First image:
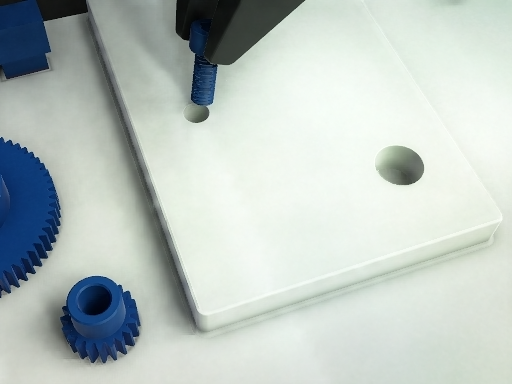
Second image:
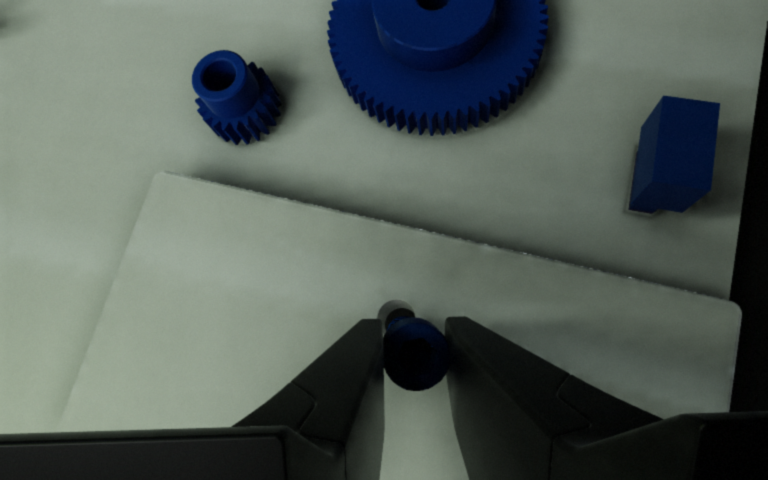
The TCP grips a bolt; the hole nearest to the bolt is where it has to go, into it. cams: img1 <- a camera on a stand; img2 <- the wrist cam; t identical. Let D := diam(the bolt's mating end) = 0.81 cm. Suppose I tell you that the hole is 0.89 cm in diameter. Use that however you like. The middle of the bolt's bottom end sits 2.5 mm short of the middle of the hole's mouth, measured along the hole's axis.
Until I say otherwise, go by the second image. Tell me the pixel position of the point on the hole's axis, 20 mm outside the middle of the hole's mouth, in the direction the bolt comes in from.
x=386, y=306

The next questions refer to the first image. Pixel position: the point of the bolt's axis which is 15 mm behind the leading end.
x=206, y=62

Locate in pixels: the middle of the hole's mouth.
x=196, y=112

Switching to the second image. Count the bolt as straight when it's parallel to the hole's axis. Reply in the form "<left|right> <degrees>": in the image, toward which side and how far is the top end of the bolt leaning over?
right 10

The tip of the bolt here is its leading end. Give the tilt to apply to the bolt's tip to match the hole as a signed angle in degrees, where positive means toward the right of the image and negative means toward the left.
+10°

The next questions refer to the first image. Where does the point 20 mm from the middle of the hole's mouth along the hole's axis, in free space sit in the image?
x=195, y=73

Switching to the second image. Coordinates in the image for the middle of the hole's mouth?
x=396, y=318

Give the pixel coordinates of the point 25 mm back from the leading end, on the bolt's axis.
x=415, y=353

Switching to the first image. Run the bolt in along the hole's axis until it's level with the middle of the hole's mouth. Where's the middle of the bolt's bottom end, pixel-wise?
x=202, y=104

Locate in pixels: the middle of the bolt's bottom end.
x=201, y=100

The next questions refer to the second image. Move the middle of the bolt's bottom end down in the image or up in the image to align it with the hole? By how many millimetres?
up, 3.7 mm

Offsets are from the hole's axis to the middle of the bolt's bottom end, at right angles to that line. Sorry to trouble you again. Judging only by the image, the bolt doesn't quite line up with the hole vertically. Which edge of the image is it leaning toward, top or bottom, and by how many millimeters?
Bottom, 3.7 mm

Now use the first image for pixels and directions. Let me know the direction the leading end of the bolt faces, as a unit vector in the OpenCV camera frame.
[-0.14, 0.77, 0.62]

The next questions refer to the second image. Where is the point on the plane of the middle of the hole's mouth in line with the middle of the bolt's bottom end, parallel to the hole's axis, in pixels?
x=404, y=333

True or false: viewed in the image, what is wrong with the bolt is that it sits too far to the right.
True

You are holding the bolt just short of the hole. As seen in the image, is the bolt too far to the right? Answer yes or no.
Yes

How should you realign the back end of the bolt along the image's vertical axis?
Tilt it up

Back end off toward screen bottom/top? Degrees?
Toward screen bottom, 14°

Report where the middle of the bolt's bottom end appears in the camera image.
x=403, y=333

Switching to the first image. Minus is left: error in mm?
2.1 mm

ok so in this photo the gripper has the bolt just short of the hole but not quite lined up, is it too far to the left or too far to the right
too far to the right

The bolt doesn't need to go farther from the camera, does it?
No, it doesn't.

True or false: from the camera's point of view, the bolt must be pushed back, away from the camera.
False
